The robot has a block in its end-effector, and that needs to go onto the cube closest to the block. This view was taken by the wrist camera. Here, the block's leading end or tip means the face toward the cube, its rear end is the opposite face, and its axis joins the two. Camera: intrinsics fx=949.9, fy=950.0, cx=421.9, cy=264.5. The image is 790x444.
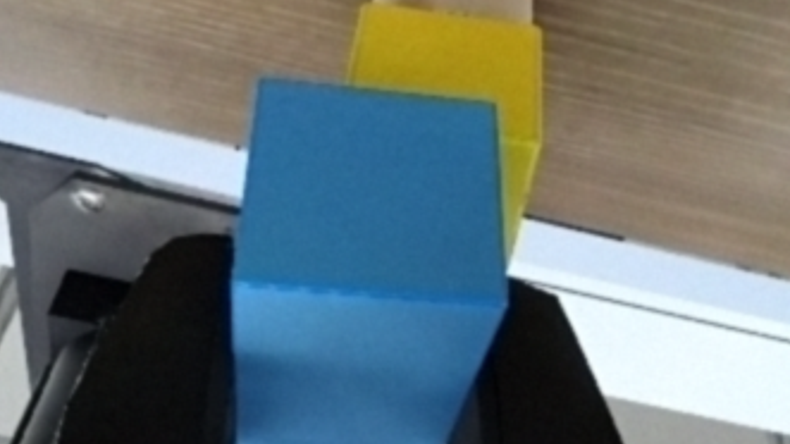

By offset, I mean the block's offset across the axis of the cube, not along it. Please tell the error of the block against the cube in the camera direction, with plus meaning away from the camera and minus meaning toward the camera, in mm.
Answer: +2.4 mm
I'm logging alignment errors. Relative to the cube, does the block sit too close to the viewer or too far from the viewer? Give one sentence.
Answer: It sits too far from the viewer.
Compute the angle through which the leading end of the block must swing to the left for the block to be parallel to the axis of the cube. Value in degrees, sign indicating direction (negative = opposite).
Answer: -6
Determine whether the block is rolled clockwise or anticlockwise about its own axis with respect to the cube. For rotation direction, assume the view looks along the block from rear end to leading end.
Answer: Clockwise
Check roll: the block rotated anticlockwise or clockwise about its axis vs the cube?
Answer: Clockwise
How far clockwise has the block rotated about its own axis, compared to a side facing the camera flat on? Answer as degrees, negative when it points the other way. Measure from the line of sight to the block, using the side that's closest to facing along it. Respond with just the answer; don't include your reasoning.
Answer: 4
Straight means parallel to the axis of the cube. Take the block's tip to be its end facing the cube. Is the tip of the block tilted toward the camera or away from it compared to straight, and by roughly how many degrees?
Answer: Toward the camera, 8°
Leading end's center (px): (358, 230)
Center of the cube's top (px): (429, 201)
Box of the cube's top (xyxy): [330, 113, 544, 277]
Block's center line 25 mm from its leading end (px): (351, 381)
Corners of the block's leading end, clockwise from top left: (258, 74), (501, 100), (425, 336), (255, 323)
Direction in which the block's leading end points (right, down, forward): [0.00, -0.84, 0.55]
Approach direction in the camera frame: [0.08, -0.75, 0.66]
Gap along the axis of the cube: 5.8 mm
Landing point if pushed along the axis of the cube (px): (363, 203)
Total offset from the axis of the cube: 10.3 mm
